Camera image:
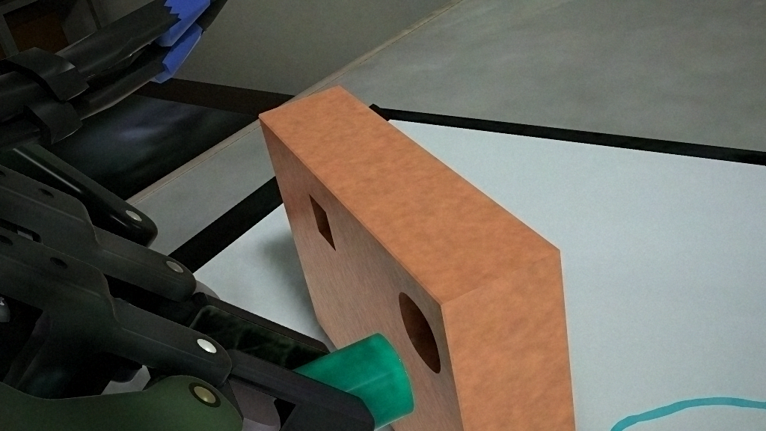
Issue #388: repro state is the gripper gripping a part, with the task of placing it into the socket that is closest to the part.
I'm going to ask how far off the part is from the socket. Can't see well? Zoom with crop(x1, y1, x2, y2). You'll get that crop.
crop(320, 181, 570, 431)
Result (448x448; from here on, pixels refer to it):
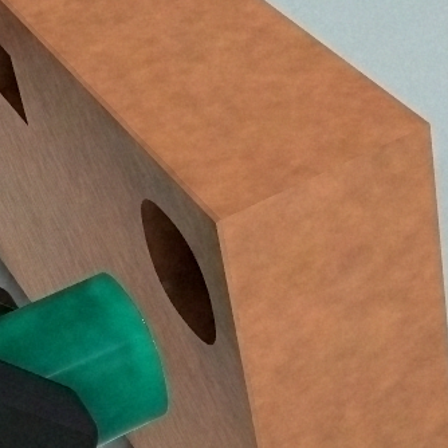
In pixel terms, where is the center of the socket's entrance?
(177, 271)
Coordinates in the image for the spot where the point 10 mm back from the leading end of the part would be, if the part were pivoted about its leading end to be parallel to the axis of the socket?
(64, 375)
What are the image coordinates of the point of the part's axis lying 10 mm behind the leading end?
(64, 374)
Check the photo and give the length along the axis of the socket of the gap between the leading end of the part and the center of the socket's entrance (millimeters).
8.7 mm
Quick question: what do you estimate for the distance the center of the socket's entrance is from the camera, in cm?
19.4 cm
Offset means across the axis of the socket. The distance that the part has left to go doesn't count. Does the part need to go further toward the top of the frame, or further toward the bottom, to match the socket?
Further toward the top
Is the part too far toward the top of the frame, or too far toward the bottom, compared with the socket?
Too far toward the bottom
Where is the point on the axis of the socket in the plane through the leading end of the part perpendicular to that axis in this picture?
(117, 299)
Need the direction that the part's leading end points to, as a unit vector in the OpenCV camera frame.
[0.89, -0.35, 0.29]
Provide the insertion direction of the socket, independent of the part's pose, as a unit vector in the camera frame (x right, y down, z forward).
[0.89, -0.37, 0.28]
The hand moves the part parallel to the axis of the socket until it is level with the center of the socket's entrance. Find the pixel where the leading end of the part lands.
(194, 313)
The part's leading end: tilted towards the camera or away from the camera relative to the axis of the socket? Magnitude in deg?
Away, 0.8°
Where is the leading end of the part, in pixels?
(134, 342)
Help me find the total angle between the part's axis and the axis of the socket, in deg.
1.2°
